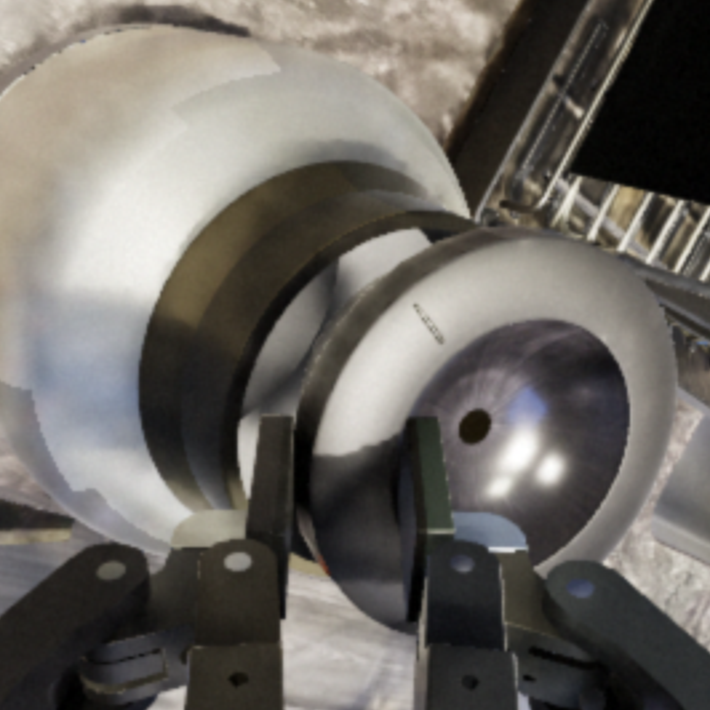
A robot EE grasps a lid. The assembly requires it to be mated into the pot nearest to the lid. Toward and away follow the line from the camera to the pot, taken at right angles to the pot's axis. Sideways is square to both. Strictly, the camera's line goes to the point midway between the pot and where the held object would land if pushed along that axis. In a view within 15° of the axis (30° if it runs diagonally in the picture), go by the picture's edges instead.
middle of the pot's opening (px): (399, 406)
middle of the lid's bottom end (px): (419, 389)
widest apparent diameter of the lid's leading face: 262 px
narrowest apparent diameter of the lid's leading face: 213 px
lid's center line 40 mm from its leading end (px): (511, 452)
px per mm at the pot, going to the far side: 2.8
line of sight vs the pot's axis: 44°
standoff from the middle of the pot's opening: 7.7 mm
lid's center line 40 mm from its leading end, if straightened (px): (534, 454)
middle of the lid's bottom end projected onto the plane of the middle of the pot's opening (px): (401, 378)
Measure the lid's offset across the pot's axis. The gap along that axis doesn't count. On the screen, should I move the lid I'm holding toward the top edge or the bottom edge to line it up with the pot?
bottom
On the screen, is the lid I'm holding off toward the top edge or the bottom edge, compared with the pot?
top
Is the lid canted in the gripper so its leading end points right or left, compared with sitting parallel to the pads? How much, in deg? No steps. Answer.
left, 25°
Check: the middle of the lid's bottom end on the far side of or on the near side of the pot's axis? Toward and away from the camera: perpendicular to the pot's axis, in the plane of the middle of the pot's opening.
near side
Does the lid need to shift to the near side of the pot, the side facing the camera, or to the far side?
far
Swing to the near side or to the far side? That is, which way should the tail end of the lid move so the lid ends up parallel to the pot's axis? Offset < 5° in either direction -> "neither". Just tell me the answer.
far side
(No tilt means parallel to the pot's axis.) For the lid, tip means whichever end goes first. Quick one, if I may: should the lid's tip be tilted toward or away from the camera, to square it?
Toward
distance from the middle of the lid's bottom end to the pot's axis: 7.7 mm
